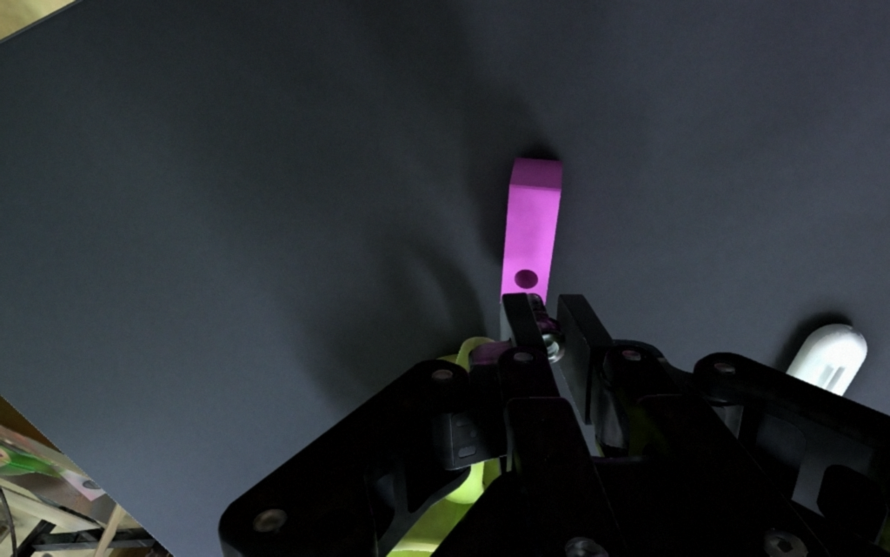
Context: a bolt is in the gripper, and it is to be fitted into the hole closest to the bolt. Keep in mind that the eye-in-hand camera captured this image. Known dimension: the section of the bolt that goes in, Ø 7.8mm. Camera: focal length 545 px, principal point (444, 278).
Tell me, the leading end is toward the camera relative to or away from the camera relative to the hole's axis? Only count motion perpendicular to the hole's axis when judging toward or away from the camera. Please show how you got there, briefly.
Leading end at (530, 303), hole at (526, 279)
Gap along the axis ≈ 18.5 mm
Pushed straight in, it lands at (534, 271)
Its miss has a component of 8.7 px toward the camera
Scale that way ≈ 2.3 px/mm
Offset = 8.7 / 2.3 = 3.8 mm
So: toward
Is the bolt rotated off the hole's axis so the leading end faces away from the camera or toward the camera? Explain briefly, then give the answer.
Leading end at (530, 303)
10 mm back along its center line: (537, 320)
If it were straight, that would be at (528, 322)
The difference has a component of 2.0 px toward the camera
At about 2.47 px/mm, that's 2.0 / 2.47 = 0.8 mm
Its back end leans asin(0.8 / 10) = 5° that way, so its leading end points away from the camera
So: away
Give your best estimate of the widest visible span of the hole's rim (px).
24 px
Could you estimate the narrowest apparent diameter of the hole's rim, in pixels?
19 px
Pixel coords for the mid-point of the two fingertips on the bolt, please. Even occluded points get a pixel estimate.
(538, 323)
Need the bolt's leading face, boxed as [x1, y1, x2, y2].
[518, 293, 542, 313]
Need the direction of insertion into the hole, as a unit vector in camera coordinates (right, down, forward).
[0.19, -0.57, 0.80]
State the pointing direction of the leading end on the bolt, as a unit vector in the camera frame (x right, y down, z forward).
[-0.06, -0.52, 0.85]
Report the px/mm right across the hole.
2.8
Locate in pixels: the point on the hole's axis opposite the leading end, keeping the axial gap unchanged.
(522, 311)
